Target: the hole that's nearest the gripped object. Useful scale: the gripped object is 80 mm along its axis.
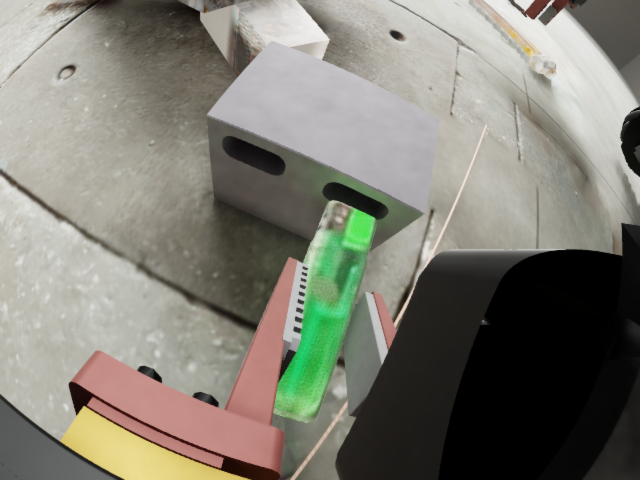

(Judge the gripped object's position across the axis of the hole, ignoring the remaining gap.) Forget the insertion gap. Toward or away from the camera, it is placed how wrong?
Too far away from the camera

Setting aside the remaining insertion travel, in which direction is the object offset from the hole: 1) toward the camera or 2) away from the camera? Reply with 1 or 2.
2

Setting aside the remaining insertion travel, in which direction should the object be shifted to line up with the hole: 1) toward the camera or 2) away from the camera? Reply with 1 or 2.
1
